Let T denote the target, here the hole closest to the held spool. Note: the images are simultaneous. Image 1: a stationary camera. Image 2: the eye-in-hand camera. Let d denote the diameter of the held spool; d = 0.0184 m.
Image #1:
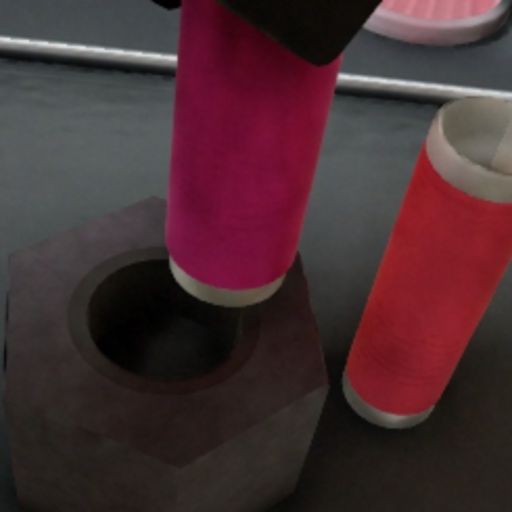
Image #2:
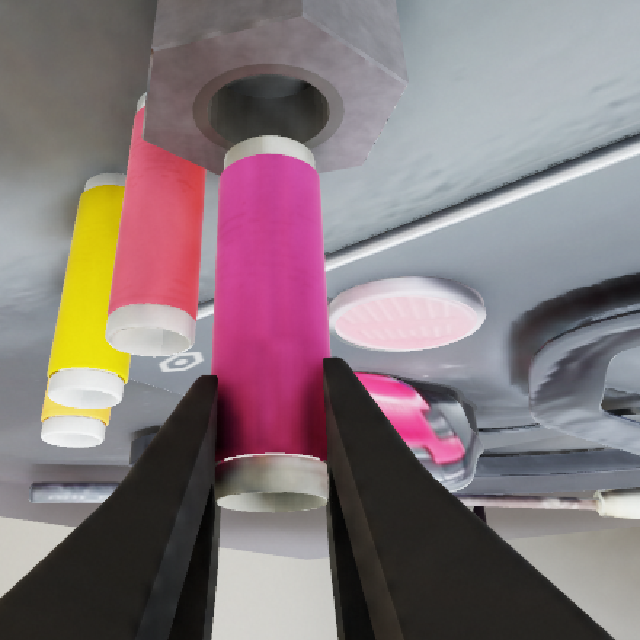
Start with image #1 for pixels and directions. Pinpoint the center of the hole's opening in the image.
[165, 316]
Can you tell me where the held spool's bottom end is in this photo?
[227, 264]
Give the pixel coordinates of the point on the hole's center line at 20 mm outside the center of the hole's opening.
[174, 210]
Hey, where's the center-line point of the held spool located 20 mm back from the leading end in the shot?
[243, 157]
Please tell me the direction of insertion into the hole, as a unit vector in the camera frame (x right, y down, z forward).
[-0.15, 0.61, 0.77]
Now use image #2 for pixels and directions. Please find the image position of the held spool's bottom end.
[269, 160]
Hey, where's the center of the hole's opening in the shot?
[268, 114]
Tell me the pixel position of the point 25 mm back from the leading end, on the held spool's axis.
[270, 284]
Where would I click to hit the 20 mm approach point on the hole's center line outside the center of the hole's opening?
[268, 214]
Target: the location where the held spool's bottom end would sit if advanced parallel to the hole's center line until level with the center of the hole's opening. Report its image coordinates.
[269, 156]
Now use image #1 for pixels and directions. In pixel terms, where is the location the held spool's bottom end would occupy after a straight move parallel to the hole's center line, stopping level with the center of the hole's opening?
[227, 268]
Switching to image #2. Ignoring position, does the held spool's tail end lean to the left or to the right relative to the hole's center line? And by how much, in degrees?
0 degrees
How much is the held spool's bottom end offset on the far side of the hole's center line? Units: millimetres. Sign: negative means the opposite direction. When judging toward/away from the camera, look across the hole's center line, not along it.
13.0
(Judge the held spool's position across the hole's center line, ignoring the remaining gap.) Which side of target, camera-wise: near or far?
Far.
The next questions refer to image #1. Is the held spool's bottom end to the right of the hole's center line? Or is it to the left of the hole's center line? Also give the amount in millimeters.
7.7 mm right
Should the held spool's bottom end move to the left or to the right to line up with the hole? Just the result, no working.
Left
